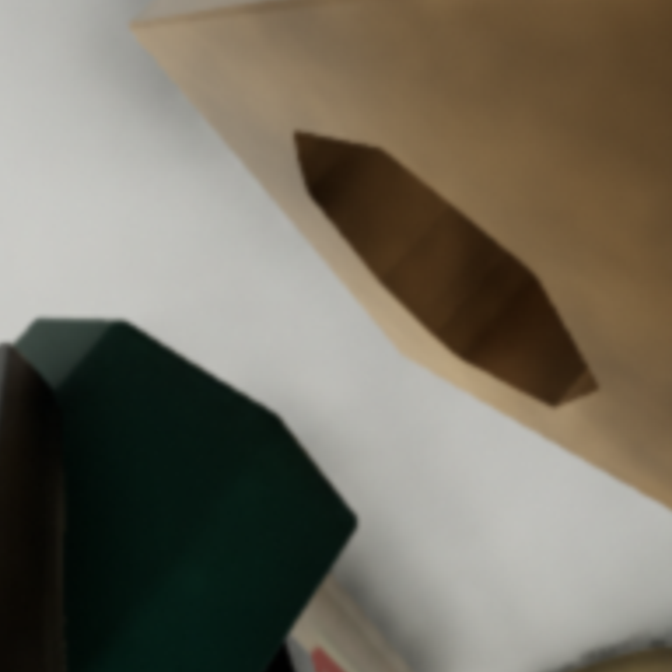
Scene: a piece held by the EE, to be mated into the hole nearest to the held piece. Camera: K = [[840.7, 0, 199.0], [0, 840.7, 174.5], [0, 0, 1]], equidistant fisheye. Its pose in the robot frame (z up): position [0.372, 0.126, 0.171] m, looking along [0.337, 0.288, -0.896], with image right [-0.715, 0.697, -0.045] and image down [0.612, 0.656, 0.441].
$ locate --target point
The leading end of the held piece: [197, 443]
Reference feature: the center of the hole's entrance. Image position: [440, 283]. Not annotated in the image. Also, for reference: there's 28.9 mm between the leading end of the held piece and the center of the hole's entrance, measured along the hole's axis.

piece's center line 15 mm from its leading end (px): [110, 556]
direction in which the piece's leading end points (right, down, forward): [0.56, -0.62, 0.55]
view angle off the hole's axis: 75 deg
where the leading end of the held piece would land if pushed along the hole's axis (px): [389, 248]
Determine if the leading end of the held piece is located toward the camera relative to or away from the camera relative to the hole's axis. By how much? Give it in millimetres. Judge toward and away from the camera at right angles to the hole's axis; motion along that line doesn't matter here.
away, 4.1 mm
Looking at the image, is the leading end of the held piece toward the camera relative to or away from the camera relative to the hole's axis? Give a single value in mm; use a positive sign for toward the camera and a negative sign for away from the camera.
-4.1
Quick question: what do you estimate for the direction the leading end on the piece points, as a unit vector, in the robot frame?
[-0.60, 0.14, -0.79]
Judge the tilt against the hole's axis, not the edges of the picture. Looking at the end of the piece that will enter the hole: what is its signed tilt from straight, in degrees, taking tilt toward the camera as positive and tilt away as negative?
-23°
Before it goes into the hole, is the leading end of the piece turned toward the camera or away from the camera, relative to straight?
away
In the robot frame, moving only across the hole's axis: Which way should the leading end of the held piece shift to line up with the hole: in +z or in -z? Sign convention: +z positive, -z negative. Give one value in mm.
6.2
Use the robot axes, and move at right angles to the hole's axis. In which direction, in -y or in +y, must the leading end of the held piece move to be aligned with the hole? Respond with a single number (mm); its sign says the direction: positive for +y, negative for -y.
3.4
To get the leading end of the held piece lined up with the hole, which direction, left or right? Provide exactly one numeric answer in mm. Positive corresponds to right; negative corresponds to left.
6.4
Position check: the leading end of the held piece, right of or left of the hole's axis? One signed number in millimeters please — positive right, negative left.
-6.4
